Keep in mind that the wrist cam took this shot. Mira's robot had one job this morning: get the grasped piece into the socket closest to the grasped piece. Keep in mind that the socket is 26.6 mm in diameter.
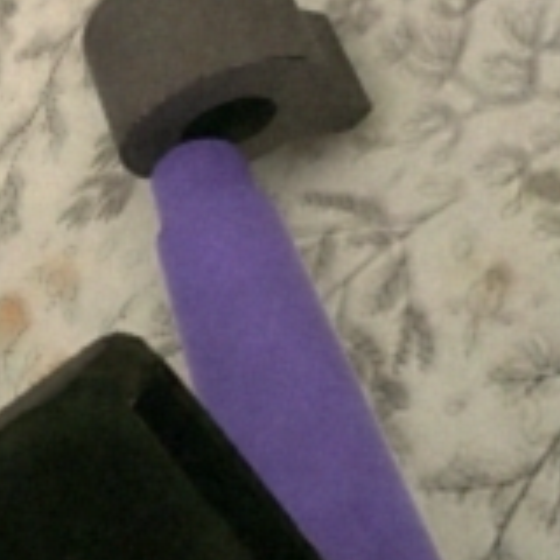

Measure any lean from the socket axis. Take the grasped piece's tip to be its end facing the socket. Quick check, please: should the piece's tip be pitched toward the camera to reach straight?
Yes
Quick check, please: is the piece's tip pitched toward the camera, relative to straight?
No
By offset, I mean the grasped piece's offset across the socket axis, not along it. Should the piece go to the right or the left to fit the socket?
It should go to the right.
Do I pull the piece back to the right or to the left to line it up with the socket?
right
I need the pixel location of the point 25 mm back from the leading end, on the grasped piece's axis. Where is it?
[224, 247]
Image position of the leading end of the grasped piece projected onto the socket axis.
[241, 155]
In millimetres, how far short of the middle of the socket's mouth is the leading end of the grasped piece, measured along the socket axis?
9.1 mm
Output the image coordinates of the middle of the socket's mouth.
[228, 125]
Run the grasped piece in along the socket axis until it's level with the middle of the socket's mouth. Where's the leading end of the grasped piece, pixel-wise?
[185, 142]
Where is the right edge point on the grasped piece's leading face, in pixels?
[243, 155]
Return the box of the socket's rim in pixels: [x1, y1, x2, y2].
[180, 96, 276, 152]
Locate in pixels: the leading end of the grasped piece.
[197, 173]
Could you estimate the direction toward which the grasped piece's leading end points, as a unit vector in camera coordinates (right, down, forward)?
[-0.24, -0.62, 0.75]
